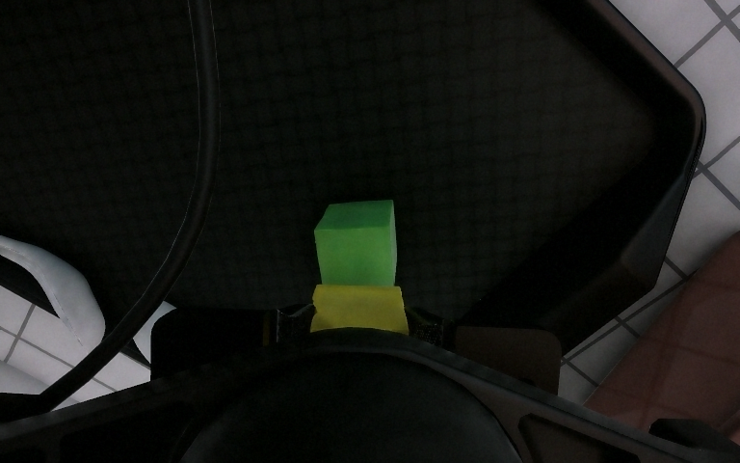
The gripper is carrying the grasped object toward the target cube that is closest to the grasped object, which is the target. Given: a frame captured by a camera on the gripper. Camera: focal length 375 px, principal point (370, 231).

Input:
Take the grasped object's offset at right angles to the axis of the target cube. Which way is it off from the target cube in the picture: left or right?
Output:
Right
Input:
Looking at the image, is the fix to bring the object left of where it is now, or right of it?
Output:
The fix is to bring it left.
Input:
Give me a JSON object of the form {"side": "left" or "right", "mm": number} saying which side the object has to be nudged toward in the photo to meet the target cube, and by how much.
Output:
{"side": "left", "mm": 6.8}
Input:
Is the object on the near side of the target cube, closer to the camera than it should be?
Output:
No
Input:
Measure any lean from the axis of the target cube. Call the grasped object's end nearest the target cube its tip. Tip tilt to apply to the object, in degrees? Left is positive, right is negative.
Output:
-4.4°
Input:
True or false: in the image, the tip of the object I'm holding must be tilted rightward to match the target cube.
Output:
True
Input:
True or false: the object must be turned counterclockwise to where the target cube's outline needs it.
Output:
True
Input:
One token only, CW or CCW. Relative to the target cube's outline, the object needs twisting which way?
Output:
CCW
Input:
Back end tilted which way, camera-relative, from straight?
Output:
Toward the camera.
